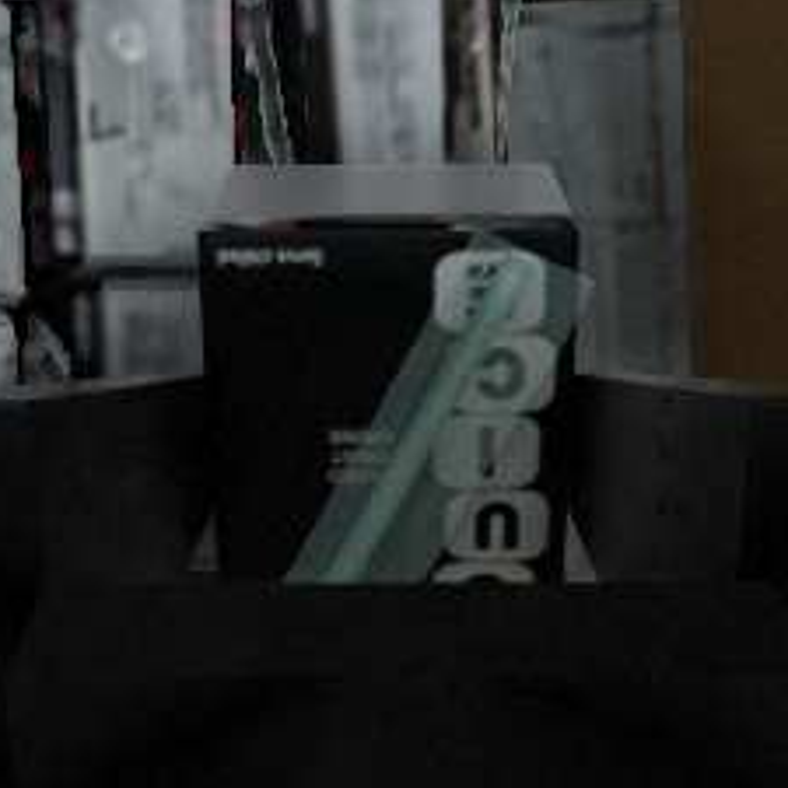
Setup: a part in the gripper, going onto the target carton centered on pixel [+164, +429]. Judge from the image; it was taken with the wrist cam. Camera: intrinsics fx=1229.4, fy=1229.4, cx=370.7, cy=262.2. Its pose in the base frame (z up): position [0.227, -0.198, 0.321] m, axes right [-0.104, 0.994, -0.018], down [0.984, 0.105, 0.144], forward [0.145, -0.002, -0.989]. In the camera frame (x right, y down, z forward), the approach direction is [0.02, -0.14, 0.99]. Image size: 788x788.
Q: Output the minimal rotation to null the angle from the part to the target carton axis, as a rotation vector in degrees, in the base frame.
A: [1, -11, 0]
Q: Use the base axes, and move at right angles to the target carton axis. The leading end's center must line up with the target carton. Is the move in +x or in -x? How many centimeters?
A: +x, 1.9 cm
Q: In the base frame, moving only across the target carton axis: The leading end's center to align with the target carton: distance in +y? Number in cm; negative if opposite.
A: -3.5
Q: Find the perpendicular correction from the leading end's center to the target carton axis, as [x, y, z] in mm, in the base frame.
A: [19.1, -35.4, 0.0]
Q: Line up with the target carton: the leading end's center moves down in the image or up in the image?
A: down
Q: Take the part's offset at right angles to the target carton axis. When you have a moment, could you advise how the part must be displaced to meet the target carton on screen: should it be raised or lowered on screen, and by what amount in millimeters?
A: Lowered, 15 mm
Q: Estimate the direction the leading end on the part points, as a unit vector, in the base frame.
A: [-0.19, -0.02, -0.98]
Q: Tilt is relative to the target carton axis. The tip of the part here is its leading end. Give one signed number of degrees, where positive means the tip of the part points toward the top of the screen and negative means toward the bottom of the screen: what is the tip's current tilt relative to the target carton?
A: 11.0
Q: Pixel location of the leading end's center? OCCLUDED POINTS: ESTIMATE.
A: x=389, y=351
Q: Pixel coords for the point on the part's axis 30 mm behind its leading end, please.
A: x=388, y=442
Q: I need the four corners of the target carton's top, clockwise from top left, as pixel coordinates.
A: x=62, y=279, x=256, y=278, x=262, y=574, x=74, y=574
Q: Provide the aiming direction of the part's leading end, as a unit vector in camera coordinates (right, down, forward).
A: [0.02, -0.33, 0.94]
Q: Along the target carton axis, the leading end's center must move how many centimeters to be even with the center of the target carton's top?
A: 1.0 cm
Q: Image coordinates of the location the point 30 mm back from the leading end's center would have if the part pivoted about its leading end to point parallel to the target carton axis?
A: x=389, y=401
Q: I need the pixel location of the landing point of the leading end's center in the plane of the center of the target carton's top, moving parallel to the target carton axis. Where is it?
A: x=390, y=338
